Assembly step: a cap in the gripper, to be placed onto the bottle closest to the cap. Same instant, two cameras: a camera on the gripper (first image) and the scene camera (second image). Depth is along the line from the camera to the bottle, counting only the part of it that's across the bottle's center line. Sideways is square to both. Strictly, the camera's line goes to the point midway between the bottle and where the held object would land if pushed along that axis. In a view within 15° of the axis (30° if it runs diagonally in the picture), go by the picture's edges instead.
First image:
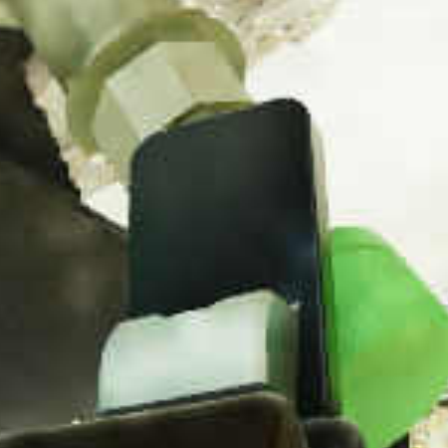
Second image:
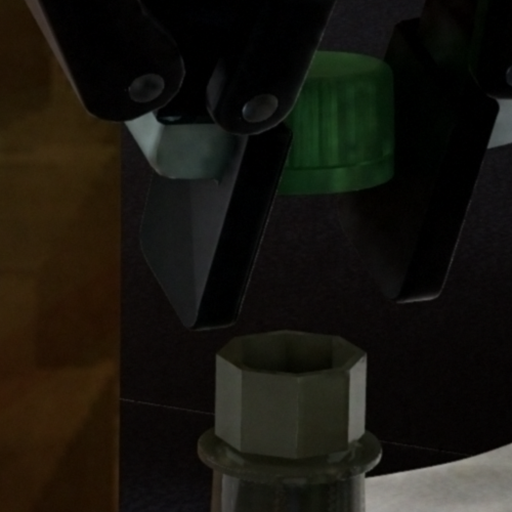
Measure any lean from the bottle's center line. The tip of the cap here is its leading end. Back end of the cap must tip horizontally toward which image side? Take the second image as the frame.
Right
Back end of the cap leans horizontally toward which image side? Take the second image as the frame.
Left
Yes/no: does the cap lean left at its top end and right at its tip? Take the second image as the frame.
yes
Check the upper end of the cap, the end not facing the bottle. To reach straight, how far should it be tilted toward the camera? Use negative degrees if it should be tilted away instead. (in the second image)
4°
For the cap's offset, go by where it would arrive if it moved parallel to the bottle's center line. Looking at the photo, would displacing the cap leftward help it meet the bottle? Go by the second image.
Yes
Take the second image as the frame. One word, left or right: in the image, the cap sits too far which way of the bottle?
right
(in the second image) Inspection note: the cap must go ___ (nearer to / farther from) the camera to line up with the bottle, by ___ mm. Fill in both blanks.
Nearer to, 1 mm
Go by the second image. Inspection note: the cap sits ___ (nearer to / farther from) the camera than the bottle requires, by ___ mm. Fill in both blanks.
Farther from, 1 mm
